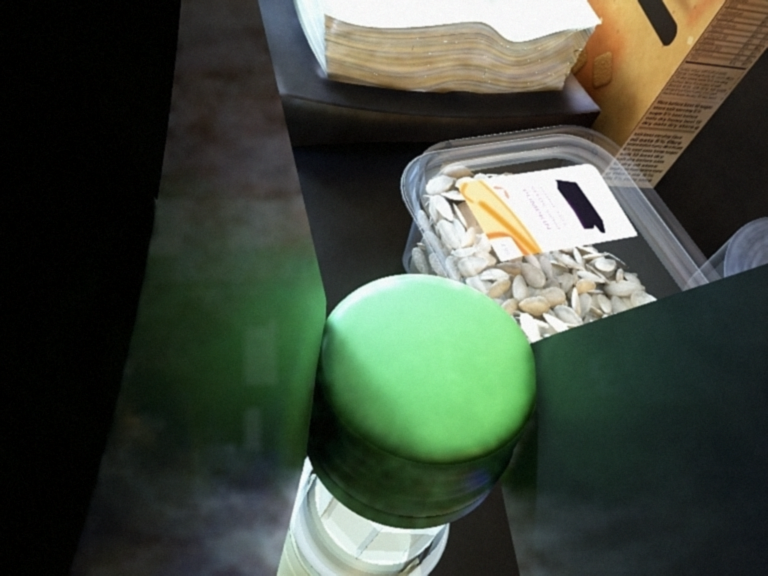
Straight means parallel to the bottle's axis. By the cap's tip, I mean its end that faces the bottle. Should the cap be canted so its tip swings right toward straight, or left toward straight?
Left
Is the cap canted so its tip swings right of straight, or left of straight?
Right
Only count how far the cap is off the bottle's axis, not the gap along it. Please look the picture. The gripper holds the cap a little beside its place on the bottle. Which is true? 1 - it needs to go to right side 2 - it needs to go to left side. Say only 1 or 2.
1
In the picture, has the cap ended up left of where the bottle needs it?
Yes
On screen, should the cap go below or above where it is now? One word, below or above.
above
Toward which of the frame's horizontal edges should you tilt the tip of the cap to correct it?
Toward the top edge
